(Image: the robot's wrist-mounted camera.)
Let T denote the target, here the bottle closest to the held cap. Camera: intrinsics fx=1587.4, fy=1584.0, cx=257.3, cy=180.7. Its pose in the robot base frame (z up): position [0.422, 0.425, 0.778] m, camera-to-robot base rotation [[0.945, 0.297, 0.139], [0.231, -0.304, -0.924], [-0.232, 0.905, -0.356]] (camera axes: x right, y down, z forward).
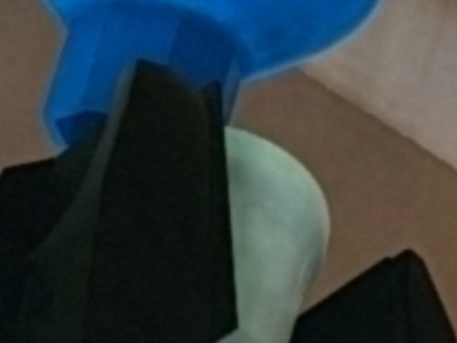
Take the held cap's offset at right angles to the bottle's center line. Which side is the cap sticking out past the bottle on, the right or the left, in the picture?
right

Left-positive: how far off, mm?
-10.8 mm

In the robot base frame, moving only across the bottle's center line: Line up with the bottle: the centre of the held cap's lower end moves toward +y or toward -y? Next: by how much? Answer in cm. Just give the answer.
0.47 cm -y

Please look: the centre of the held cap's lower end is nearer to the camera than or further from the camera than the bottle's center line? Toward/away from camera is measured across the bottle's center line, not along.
nearer

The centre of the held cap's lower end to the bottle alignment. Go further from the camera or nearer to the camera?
further

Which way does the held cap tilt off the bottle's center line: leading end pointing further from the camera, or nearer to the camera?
further

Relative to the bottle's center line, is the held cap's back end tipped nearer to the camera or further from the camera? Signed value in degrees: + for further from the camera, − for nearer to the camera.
-24

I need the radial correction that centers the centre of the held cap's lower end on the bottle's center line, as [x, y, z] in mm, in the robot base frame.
[-10.4, -4.7, 0.0]

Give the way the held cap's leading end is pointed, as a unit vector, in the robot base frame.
[0.04, -0.41, -0.91]
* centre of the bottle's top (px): (129, 146)
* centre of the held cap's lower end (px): (214, 206)
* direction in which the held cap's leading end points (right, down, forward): [0.15, -0.69, 0.71]
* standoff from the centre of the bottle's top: 0.57 cm
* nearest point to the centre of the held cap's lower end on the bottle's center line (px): (116, 191)
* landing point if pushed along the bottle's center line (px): (226, 160)
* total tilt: 24 deg
